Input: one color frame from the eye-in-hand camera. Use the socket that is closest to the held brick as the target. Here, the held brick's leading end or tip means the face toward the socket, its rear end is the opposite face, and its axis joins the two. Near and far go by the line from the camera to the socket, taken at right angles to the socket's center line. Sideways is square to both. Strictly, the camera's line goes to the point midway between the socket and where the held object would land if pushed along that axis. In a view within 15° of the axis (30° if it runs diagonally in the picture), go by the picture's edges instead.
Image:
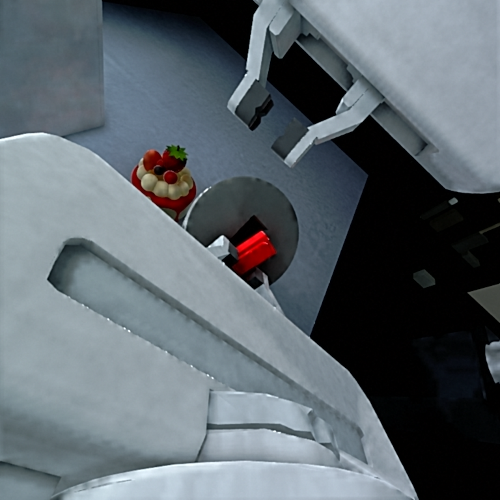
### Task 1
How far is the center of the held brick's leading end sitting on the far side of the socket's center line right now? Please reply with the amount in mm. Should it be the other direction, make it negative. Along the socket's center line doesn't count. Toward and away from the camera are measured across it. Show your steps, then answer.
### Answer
Leading end at (248, 251), socket at (246, 237)
Gap along the axis ≈ 5.8 mm
Pushed straight in, it lands at (246, 250)
Its miss has a component of 5.5 px to the far side
Scale that way ≈ 1.26 px/mm
Offset = 5.5 / 1.26 = 4.4 mm
Answer: 4.4
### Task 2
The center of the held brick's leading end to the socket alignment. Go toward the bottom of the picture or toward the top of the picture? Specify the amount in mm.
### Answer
Up, 8.0 mm
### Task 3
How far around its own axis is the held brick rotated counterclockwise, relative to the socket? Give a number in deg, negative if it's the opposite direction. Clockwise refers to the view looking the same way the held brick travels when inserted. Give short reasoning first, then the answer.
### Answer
Across its leading end, its midline runs from (230, 263) to (267, 239)
Matched to the socket, that would run from (233, 266) to (264, 236)
So it's rolled about 11° clockwise
Answer: -11
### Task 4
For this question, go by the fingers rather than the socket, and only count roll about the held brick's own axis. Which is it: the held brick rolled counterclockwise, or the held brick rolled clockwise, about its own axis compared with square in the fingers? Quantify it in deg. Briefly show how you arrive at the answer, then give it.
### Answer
Across its leading end, its midline runs from (230, 263) to (267, 239)
Square in the fingers, that would run from (233, 266) to (264, 236)
So it's rolled about 12° clockwise
Answer: Clockwise, 12 deg
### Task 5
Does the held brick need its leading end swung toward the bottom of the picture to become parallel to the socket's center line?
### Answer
Yes
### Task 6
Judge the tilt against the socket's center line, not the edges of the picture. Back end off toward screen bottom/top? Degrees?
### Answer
Toward screen bottom, 10°
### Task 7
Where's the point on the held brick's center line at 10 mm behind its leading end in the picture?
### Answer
(252, 256)
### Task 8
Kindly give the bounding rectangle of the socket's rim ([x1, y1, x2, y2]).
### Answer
[223, 214, 268, 261]
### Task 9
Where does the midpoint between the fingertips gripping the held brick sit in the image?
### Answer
(237, 260)
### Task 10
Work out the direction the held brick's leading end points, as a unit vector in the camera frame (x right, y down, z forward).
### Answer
[-0.23, -0.34, 0.91]
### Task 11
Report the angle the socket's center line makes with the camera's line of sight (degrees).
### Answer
18 deg
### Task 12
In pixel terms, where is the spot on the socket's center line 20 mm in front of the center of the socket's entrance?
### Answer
(255, 241)
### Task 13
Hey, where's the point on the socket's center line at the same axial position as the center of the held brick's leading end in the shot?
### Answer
(249, 239)
